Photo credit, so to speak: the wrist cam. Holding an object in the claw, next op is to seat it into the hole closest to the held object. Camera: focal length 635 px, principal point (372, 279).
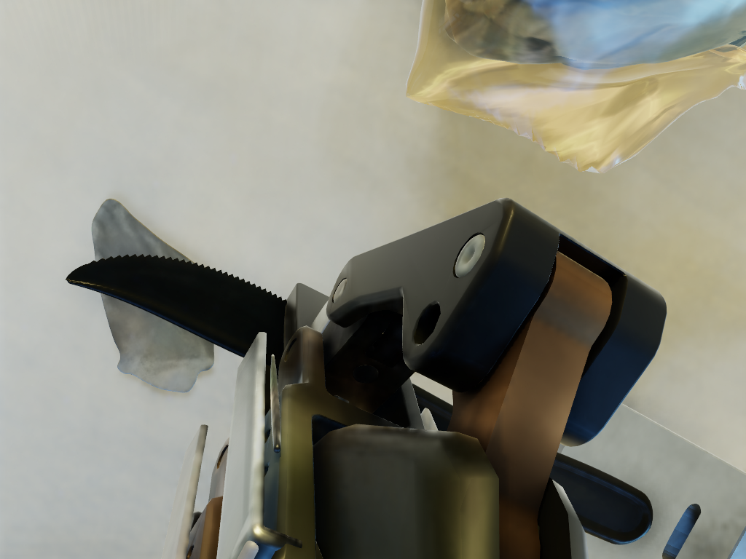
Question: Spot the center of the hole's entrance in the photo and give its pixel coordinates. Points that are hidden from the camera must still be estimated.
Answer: (680, 533)
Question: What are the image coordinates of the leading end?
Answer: (647, 527)
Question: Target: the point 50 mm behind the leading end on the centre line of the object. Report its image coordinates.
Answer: (526, 467)
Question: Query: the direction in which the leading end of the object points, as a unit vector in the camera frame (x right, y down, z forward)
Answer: [0.85, 0.46, 0.25]
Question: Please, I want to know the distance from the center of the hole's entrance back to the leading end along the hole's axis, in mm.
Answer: 8.3 mm
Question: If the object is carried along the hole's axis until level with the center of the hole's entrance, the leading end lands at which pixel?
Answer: (666, 535)
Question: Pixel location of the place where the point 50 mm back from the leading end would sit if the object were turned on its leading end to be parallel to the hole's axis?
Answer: (526, 469)
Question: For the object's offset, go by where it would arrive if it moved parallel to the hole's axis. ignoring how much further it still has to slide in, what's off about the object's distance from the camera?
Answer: it's too far
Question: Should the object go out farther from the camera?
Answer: No
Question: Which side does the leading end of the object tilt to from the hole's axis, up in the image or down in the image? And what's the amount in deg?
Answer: down, 1°
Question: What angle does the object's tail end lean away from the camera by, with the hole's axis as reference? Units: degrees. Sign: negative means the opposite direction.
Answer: 1
